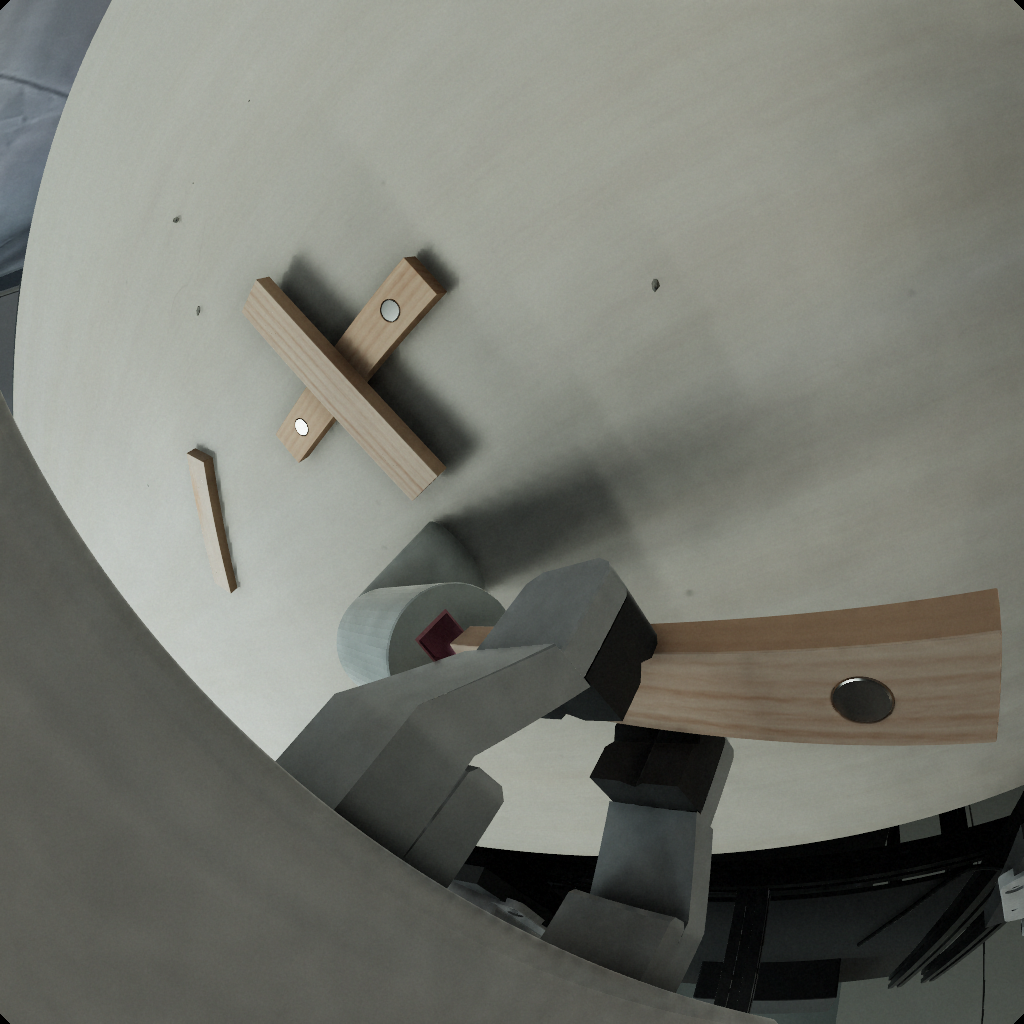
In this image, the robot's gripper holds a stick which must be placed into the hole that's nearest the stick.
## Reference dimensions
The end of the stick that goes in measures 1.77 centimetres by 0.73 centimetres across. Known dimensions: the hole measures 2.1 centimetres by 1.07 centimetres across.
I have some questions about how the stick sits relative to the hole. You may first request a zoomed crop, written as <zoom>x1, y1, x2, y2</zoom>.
<zoom>380, 570, 550, 740</zoom>
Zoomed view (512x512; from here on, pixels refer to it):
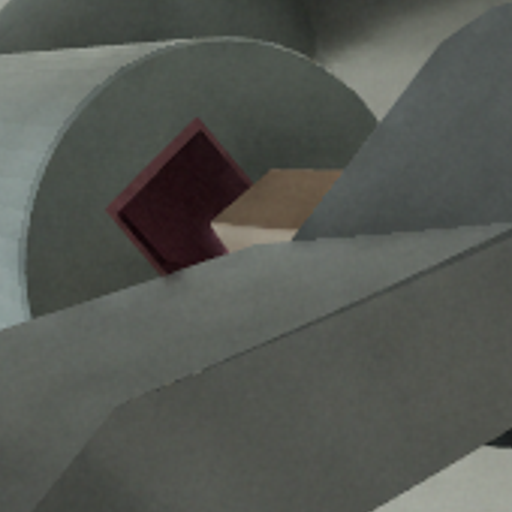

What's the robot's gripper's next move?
Tilt the stick's rear end 2 degrees down in the image, pivoting on its leading end. Roll it 7 degrees counterclockwise, as seen from its rear end. Move the stick 2 mm toward the camera. Then guide it straight in.

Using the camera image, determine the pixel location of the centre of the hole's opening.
x=234, y=259

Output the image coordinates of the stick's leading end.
x=296, y=279

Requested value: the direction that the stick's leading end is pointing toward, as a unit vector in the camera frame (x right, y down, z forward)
[-0.58, 0.19, 0.79]

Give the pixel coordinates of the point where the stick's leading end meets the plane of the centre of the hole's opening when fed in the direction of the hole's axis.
x=251, y=270
